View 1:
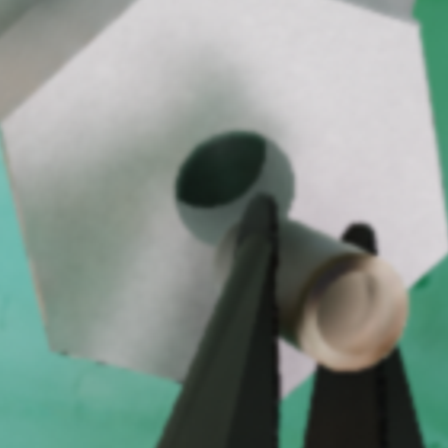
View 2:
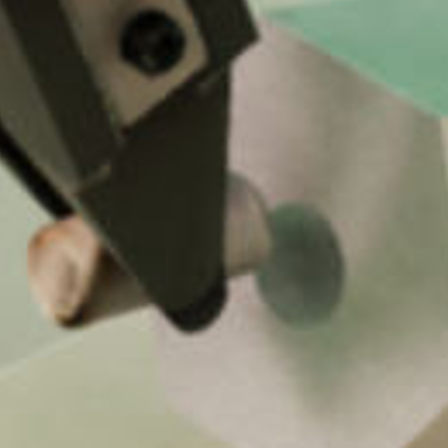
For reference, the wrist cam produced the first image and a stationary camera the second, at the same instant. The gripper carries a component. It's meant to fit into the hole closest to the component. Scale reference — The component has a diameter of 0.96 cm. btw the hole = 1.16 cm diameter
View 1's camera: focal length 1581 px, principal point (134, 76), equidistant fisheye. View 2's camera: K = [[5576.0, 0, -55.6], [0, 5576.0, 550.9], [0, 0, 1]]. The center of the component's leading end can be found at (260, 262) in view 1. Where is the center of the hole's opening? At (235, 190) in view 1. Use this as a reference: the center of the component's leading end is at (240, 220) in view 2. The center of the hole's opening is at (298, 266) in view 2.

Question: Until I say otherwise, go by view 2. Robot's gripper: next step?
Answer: Swing the component's back end 6° toward the top of the picture and 10° nearer to the camera, pivoting on its leading end. Move the component 4.9 mm toward the bottom of the picture. Then slide it straight in.

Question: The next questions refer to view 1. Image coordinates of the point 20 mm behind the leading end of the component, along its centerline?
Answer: (353, 312)

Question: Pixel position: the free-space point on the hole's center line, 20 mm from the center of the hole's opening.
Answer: (287, 265)

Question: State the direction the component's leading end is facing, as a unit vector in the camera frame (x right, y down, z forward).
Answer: [-0.29, -0.09, 0.95]

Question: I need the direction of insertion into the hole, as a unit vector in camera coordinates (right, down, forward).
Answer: [-0.15, -0.23, 0.96]

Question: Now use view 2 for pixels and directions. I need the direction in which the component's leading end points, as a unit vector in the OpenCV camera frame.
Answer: [0.81, -0.28, 0.52]

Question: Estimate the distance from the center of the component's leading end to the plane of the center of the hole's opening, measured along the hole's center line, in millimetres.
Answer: 6.4 mm

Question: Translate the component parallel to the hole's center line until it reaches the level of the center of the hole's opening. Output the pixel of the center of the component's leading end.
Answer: (290, 212)

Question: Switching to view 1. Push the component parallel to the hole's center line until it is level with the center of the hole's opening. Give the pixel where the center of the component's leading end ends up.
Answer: (245, 239)

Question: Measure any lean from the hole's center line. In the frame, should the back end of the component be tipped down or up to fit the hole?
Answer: down

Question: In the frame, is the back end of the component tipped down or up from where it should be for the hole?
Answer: up

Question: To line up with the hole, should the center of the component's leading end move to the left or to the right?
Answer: left
